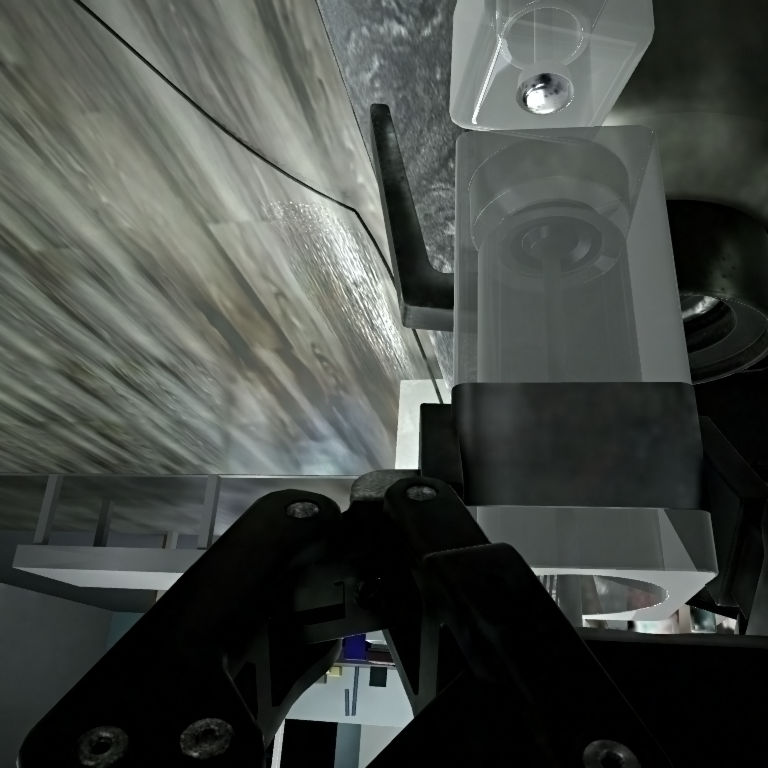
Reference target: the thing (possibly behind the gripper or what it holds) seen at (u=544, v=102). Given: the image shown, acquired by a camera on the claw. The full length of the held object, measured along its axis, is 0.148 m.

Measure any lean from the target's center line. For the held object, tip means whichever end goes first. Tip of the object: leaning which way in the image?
Left

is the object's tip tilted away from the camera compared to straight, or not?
yes

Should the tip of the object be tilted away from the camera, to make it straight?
No

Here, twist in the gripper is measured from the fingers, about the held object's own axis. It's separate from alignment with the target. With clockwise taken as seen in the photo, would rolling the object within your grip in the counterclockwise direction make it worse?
Yes

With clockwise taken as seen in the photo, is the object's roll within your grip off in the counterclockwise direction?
Yes

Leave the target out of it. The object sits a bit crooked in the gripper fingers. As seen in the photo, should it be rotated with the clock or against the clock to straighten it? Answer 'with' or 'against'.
with

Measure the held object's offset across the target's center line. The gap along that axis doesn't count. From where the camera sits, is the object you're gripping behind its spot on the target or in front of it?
In front

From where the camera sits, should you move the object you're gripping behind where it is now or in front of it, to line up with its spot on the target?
Behind
